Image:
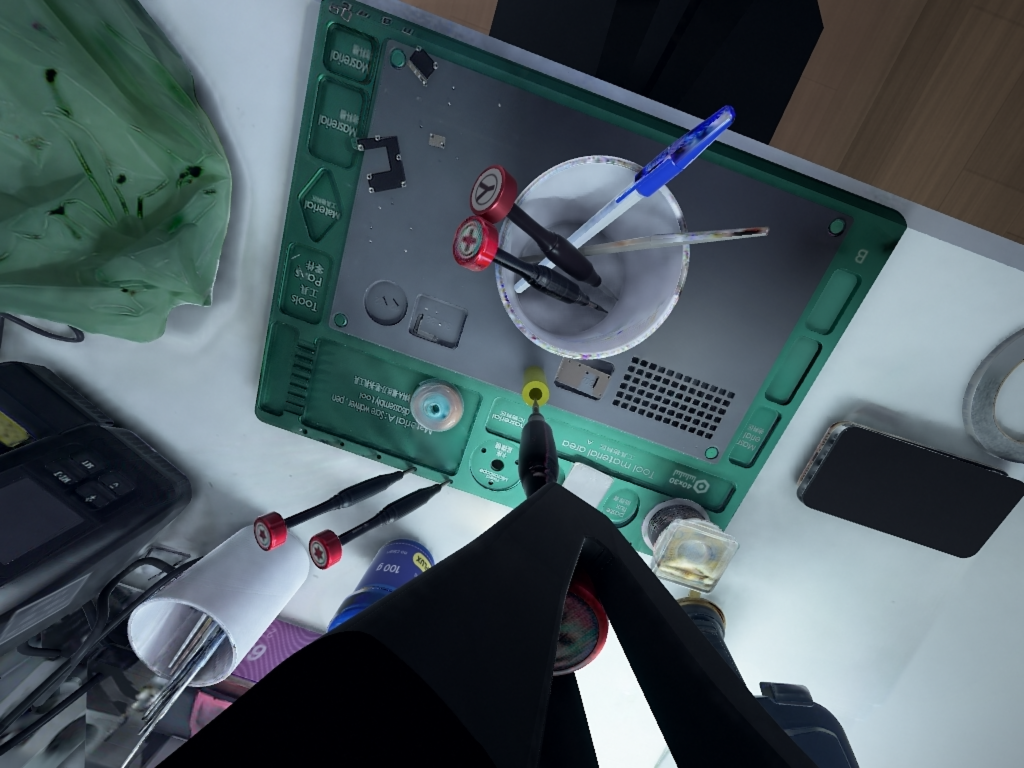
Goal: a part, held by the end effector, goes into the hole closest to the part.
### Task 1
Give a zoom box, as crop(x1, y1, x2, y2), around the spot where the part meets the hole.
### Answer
crop(500, 350, 600, 450)
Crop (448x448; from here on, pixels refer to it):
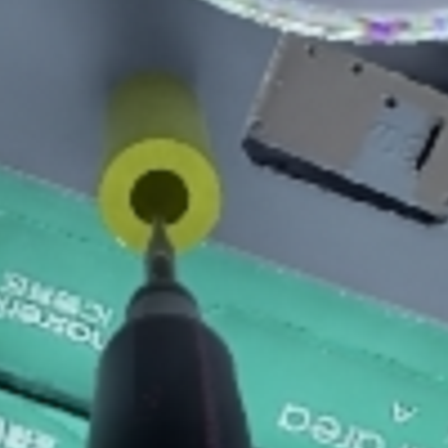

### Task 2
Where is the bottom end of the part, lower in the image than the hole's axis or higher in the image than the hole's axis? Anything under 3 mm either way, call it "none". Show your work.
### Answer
Leading end at (158, 218), hole at (159, 198)
Gap along the axis ≈ 15.7 mm
Pushed straight in, it lands at (156, 185)
Its miss has a component of 12.2 px toward the top of the picture
Scale that way ≈ 7.28 px/mm
Offset = 12.2 / 7.28 = 1.7 mm
Answer: none
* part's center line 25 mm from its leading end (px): (161, 281)
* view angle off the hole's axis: 15 deg
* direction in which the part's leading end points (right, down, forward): [0.06, -0.22, 0.97]
